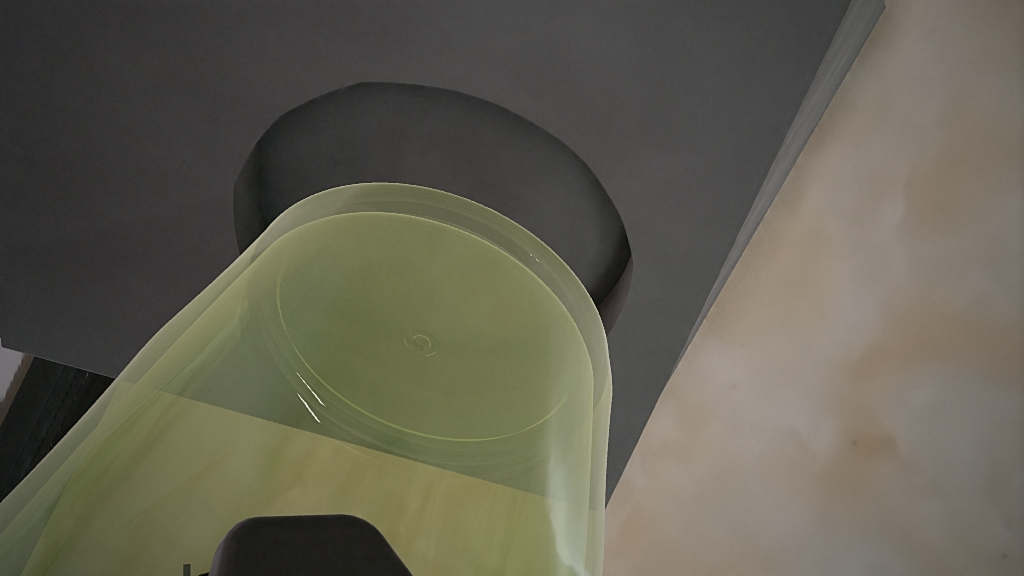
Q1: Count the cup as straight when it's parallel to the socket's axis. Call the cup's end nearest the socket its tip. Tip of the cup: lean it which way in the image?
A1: Left

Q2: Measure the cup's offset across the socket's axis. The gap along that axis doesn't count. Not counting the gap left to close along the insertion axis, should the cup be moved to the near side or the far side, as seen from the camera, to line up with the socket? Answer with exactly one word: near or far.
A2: near

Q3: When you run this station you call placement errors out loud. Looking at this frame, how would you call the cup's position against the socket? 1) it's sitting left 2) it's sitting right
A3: 2

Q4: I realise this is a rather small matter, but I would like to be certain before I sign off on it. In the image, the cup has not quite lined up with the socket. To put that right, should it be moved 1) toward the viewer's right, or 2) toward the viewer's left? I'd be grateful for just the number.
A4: 2
